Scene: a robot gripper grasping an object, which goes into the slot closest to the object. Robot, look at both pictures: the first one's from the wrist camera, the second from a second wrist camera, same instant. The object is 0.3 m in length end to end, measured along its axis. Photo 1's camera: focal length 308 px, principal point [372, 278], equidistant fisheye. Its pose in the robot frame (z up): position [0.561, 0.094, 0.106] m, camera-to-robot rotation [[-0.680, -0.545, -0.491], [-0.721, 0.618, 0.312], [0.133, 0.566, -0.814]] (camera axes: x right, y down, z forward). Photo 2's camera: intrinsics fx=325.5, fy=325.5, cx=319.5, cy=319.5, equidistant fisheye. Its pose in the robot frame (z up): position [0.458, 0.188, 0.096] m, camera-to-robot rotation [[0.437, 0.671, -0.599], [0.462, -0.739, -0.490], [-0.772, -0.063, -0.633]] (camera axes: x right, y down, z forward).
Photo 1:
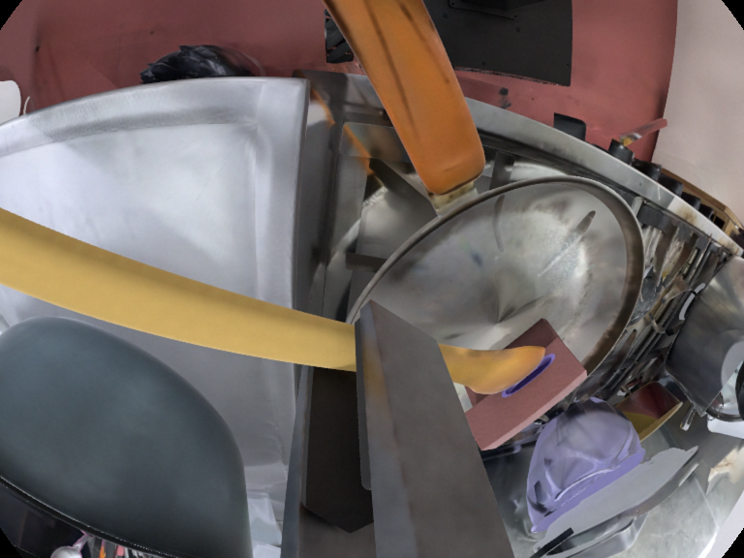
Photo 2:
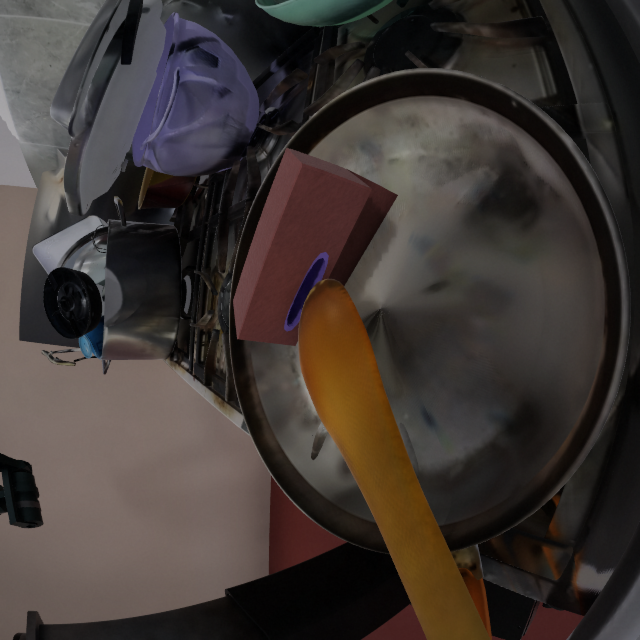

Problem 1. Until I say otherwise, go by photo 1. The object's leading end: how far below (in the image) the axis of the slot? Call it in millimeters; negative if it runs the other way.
-1.5
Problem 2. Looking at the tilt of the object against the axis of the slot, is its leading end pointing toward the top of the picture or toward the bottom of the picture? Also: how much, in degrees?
7° up
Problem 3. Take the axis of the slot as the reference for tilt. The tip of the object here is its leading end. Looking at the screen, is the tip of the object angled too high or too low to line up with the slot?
Too high
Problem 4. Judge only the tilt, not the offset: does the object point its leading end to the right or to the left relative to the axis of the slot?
right
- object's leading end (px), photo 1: [528, 372]
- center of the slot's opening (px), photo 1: [528, 375]
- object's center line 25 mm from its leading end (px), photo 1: [518, 371]
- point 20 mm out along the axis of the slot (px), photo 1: [522, 371]
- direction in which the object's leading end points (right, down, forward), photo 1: [0.69, 0.29, 0.67]
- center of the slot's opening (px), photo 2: [305, 294]
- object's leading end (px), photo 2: [307, 301]
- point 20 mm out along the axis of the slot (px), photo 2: [315, 321]
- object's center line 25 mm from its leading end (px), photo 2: [320, 330]
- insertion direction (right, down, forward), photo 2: [-0.26, -0.64, 0.72]
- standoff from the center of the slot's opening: 3.2 mm
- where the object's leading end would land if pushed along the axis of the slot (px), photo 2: [305, 297]
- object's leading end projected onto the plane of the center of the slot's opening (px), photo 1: [529, 373]
